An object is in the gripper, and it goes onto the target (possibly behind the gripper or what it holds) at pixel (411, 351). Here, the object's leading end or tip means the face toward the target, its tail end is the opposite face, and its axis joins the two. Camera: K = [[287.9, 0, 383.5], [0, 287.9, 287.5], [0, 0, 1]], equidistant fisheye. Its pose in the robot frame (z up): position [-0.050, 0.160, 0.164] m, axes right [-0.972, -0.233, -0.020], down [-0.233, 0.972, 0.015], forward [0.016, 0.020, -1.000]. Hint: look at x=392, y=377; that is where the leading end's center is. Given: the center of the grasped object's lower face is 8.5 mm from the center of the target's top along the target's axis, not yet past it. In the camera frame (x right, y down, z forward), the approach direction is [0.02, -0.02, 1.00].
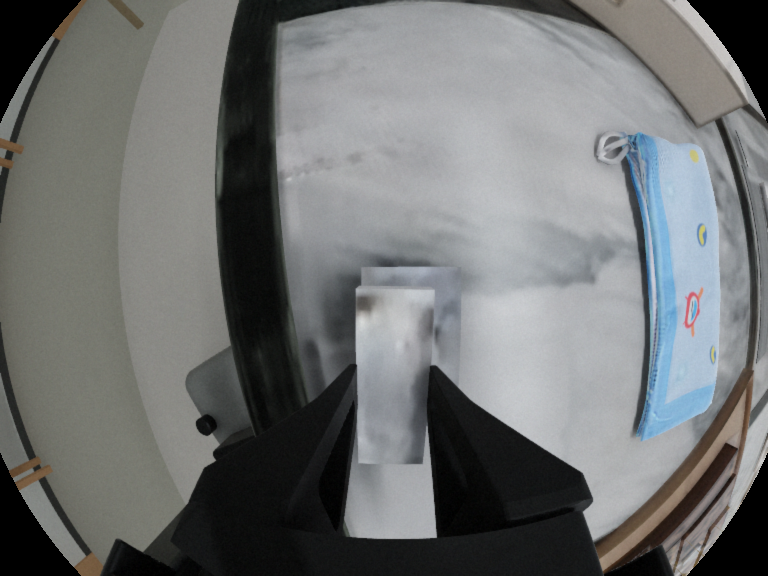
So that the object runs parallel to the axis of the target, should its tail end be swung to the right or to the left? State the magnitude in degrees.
1.0° right

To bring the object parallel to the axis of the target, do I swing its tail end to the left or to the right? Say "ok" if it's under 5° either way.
ok

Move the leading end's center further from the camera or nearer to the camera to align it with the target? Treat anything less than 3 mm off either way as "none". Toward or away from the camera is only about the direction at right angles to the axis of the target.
nearer

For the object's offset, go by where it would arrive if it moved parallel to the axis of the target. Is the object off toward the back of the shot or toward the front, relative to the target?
Toward the back

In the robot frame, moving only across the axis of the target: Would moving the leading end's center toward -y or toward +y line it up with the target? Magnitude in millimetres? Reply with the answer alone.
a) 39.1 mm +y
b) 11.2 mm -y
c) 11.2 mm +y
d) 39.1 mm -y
b

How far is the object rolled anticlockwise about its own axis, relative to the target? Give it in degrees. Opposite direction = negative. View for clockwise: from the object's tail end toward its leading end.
-1.2

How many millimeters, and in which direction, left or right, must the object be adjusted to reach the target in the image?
10.0 mm, right

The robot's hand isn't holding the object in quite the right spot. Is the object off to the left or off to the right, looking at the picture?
It's off to the left.

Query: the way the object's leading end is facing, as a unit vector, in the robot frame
[0.02, -0.09, -1.00]

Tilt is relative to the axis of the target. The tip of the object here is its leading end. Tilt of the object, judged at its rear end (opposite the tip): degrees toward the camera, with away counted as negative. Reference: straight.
-4.9°

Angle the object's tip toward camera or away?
away

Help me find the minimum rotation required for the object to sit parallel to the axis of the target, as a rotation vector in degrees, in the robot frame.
[5, 1, 0]

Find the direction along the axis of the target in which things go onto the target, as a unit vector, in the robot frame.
[0.00, 0.00, -1.00]
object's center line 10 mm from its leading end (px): x=392, y=387
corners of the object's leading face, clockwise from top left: x=359, y=285, x=430, y=286, x=420, y=449, x=360, y=448
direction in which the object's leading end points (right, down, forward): [0.02, -0.10, 0.99]
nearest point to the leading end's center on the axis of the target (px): x=413, y=356
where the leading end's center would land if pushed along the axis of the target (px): x=392, y=371
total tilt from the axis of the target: 5.0°
